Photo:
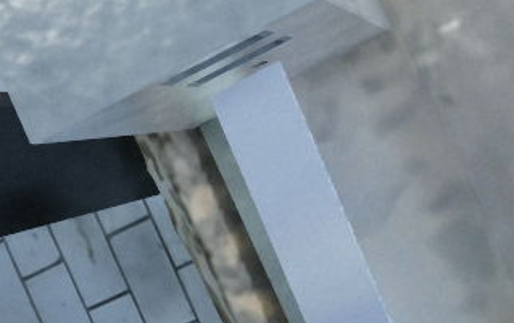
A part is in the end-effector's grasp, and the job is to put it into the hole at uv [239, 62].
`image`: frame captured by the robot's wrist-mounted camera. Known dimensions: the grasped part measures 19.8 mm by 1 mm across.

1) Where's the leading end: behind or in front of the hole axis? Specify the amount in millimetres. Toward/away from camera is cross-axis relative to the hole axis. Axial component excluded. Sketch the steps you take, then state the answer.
Leading end at (243, 79), hole at (239, 62)
Gap along the axis ≈ 5.6 mm
Pushed straight in, it lands at (233, 56)
Its miss has a component of 7.1 px toward the viewer
Scale that way ≈ 1.04 px/mm
Offset = 7.1 / 1.04 = 6.8 mm
Answer: 6.8 mm in front

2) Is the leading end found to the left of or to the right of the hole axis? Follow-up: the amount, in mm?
0.6 mm left

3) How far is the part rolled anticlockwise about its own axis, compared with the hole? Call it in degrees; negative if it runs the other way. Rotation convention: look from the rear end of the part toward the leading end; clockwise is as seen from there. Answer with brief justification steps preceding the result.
Across its leading end, its midline runs from (210, 96) to (278, 61)
Matched to the hole, that would run from (208, 96) to (280, 61)
So it's rolled about 5° anticlockwise
Answer: 5

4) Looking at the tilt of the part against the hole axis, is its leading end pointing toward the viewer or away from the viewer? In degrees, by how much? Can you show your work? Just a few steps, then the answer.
If it were straight, the part would be seen about 78° from end-on
It's seen about 78° from end-on
Its rear end leans 78 - 78 = 0°
Answer: 0 degrees

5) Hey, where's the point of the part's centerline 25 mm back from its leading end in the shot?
(287, 180)

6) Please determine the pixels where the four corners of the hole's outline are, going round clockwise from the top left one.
(193, 82), (277, 39), (285, 41), (203, 83)

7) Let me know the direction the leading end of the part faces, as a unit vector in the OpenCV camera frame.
[-0.39, -0.92, 0.00]

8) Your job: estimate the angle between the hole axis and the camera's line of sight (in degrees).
77

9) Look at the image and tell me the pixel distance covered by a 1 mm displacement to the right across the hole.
4.3

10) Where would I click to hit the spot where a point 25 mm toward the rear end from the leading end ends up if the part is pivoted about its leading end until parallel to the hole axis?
(288, 180)
